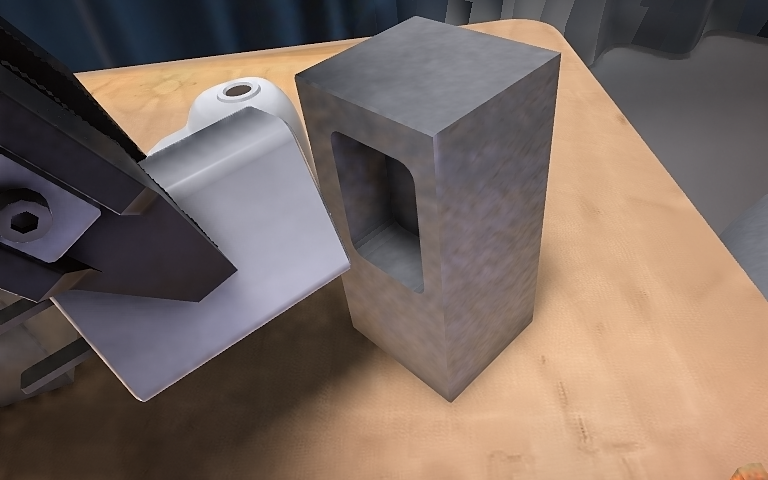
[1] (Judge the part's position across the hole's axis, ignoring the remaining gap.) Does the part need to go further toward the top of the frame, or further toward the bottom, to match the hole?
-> Further toward the bottom

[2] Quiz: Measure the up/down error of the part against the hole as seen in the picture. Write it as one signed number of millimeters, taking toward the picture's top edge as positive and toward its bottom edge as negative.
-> +14.2 mm

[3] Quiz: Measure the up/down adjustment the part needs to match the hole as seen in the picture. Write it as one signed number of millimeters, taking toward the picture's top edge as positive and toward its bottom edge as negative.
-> -14.2 mm

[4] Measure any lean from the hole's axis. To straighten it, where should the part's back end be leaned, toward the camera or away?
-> It should be leaned toward the camera.

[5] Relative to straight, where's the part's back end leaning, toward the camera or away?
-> It's leaning away from the camera.
